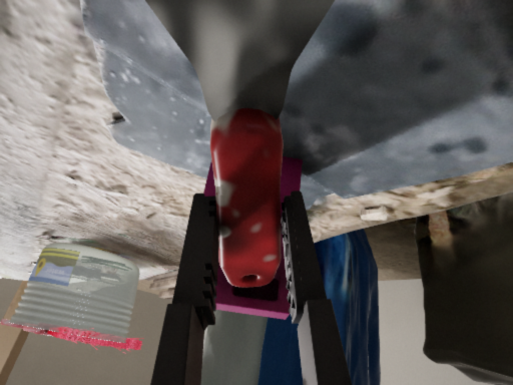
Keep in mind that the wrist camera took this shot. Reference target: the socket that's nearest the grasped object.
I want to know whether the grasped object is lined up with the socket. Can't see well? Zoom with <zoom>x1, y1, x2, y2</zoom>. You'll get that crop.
<zoom>170, 190, 310, 330</zoom>
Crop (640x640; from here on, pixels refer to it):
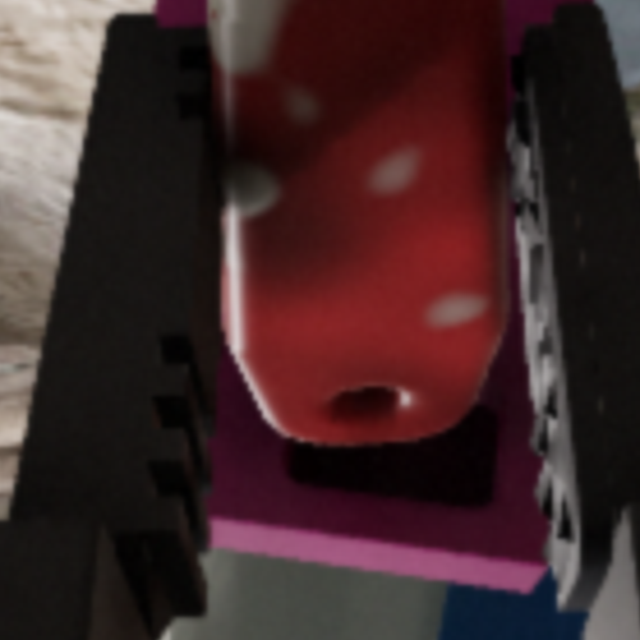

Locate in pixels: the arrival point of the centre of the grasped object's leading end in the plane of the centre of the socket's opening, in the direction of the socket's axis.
(368, 400)

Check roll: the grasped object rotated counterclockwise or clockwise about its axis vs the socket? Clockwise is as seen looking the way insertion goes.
counterclockwise

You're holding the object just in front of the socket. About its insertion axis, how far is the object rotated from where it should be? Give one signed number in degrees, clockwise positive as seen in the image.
-11°

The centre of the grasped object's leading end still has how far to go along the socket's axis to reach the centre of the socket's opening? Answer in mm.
Unclear when looking along the axis: about 2 to 20 mm. A look from the side would help.

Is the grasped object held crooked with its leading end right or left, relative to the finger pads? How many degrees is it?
0 degrees

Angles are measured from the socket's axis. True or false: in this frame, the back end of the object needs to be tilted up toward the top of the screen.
False

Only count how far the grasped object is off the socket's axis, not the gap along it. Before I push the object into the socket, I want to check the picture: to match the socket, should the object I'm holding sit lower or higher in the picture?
lower

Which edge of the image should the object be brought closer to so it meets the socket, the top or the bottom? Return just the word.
bottom

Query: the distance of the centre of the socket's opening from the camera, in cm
16.6 cm

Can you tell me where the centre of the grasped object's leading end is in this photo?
(367, 391)

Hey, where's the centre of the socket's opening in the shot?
(395, 431)

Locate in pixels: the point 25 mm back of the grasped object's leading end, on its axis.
(364, 286)
